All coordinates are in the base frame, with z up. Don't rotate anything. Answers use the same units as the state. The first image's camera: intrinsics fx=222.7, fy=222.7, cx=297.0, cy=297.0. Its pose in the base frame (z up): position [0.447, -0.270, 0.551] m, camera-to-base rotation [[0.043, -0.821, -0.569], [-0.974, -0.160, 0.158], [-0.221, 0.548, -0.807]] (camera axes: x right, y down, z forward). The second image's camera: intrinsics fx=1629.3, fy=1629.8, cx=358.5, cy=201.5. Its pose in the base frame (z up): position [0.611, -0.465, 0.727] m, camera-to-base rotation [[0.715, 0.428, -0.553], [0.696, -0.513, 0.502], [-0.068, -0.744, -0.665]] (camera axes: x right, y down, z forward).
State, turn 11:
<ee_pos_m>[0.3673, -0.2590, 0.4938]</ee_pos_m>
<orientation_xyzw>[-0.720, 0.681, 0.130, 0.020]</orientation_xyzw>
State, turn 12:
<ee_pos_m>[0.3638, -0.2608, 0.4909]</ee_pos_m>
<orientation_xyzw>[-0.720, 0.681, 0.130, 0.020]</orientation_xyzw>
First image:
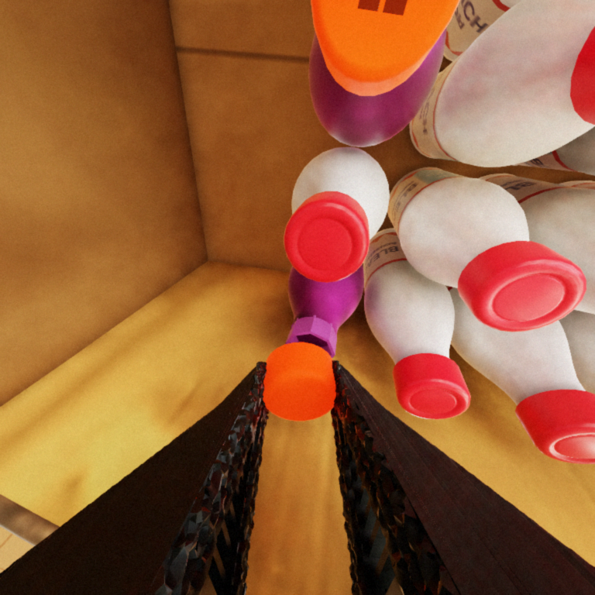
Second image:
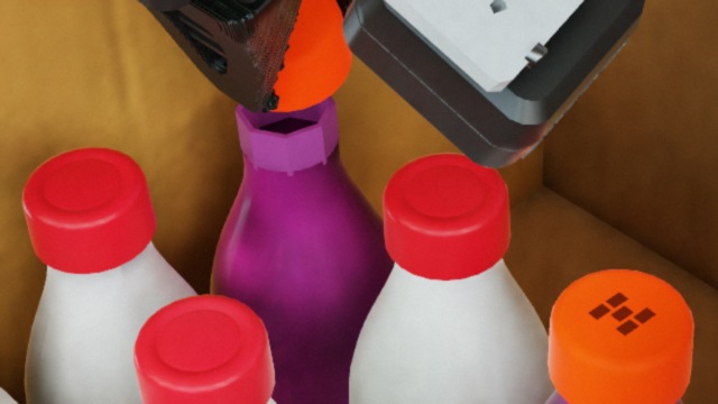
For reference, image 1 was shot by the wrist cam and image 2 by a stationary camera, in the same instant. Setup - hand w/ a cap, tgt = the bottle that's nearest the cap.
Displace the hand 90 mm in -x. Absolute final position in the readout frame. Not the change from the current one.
[0.2738, -0.2608, 0.4909]
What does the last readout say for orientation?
[-0.720, 0.681, 0.130, 0.020]
